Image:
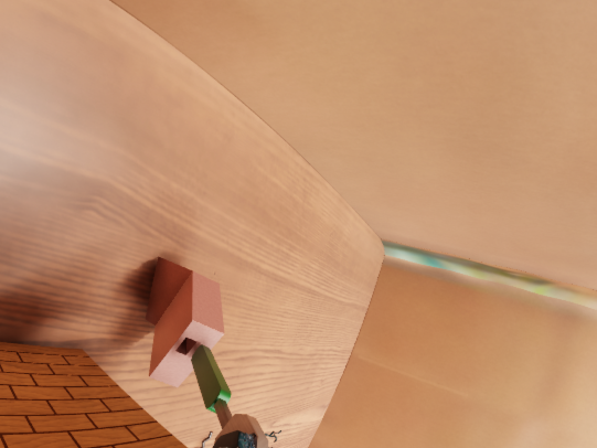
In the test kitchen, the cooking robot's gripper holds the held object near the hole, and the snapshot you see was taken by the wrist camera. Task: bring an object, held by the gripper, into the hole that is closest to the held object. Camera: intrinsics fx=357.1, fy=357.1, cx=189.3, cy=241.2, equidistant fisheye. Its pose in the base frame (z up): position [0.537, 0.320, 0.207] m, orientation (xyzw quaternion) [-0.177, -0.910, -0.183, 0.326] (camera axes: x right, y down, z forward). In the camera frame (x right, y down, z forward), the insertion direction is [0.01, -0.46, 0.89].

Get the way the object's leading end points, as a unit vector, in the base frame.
[-0.47, 0.37, -0.80]
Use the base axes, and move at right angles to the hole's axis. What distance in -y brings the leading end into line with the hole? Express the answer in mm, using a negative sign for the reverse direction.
+5
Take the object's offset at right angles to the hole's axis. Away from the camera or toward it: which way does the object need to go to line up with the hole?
toward
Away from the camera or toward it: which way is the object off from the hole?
away
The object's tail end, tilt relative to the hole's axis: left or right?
right
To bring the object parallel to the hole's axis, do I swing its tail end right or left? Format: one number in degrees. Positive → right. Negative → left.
-7
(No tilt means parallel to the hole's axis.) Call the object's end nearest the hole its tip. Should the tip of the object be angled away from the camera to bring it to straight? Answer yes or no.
no
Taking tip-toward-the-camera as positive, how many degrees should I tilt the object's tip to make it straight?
24 degrees
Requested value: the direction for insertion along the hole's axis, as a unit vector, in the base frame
[-0.68, 0.00, -0.73]
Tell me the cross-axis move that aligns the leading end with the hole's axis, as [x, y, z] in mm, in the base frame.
[5.3, -4.6, -5.0]
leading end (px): (199, 353)
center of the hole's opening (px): (186, 346)
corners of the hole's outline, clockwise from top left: (186, 337), (197, 341), (186, 355), (175, 351)
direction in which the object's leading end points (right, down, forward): [-0.11, -0.06, 0.99]
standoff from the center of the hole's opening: 2 mm
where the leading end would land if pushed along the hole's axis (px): (199, 350)
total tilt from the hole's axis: 25°
